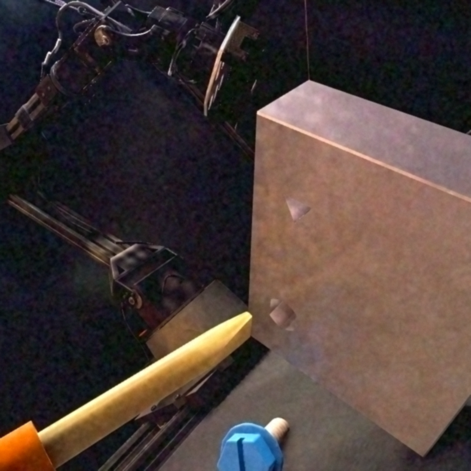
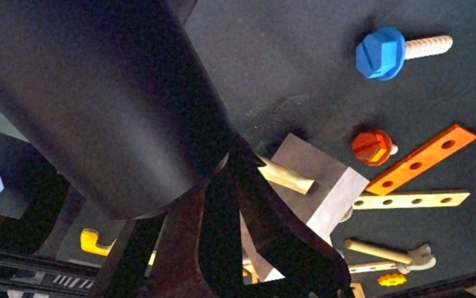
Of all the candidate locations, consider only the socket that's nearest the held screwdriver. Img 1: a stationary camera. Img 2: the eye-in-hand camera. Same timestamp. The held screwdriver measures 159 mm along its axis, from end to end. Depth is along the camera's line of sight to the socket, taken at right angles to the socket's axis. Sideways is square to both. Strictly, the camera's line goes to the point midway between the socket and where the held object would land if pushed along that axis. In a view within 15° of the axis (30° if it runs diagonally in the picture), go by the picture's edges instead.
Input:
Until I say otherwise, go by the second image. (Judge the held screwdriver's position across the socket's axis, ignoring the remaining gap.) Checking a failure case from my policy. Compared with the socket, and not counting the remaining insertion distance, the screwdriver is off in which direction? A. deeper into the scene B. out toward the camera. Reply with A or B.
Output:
B
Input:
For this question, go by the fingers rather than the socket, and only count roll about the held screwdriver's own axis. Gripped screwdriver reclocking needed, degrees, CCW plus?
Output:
-30°
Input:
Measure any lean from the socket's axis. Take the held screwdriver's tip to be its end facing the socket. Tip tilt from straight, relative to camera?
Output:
11° away from the camera.
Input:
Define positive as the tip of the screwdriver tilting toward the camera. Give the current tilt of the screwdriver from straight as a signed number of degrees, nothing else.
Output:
-11
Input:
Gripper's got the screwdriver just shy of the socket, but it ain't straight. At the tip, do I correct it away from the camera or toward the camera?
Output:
Toward
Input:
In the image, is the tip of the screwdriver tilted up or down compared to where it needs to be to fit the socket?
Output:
up
